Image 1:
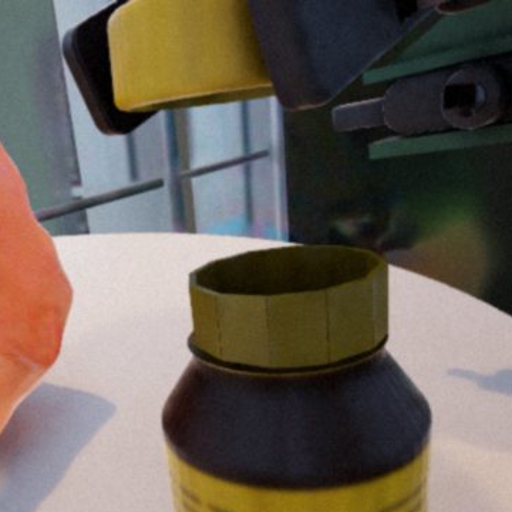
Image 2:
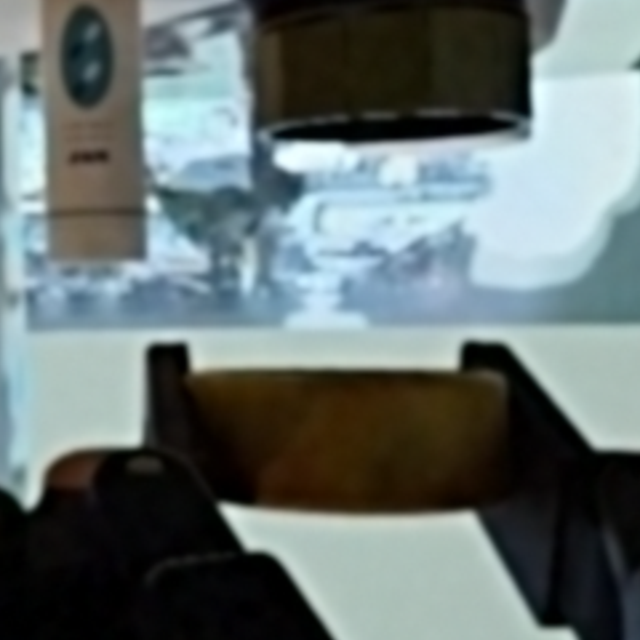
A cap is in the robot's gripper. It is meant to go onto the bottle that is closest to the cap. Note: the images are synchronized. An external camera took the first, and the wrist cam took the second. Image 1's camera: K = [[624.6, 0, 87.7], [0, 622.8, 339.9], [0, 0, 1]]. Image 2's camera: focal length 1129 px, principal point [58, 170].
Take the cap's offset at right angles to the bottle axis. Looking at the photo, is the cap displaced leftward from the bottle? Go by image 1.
Yes
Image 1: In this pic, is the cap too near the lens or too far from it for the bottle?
Too far
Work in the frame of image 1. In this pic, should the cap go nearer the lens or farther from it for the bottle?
Nearer
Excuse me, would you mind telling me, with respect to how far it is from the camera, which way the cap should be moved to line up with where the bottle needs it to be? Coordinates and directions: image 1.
Nearer the camera
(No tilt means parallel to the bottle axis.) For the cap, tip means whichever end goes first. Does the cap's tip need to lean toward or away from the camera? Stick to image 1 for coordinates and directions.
It needs to lean away from the camera.
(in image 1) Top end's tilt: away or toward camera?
away
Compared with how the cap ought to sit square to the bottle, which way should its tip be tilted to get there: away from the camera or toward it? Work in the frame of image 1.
Away from the camera
